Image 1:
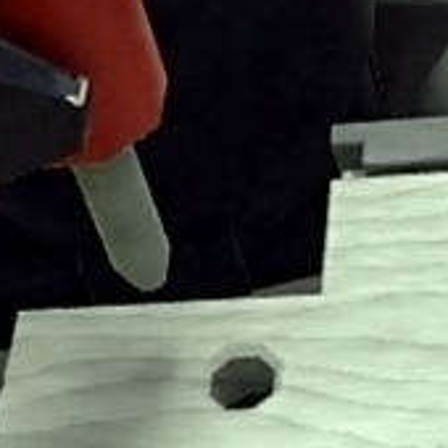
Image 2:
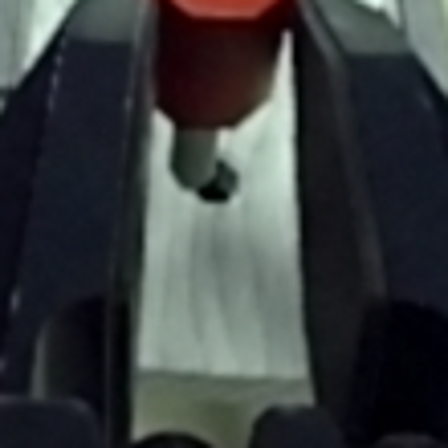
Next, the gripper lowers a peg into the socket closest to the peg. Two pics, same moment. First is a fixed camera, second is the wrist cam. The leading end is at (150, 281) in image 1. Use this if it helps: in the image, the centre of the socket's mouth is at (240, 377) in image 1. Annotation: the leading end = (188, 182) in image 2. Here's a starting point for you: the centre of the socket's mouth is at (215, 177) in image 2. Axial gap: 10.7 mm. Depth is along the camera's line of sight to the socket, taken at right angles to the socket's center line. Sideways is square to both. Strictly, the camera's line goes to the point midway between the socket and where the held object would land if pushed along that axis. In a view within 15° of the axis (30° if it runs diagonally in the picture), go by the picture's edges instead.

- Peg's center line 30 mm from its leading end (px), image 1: (60, 49)
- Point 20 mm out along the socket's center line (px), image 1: (190, 258)
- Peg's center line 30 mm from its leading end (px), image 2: (209, 37)
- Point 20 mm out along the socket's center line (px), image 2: (240, 96)
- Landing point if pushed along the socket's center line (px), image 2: (177, 223)
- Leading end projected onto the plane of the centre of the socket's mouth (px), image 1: (179, 342)

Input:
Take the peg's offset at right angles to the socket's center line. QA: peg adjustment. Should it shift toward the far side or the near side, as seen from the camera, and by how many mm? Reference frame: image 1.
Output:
Near side, 7.9 mm

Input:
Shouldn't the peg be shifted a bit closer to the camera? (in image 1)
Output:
Yes

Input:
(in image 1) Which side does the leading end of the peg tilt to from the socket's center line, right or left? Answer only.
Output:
Left

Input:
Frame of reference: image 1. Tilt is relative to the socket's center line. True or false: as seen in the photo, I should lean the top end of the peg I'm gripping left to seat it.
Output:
True

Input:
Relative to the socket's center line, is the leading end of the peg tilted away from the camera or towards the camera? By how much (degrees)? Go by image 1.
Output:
Towards, 3°

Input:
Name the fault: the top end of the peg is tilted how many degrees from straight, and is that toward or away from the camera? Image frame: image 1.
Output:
3 degrees away from the camera
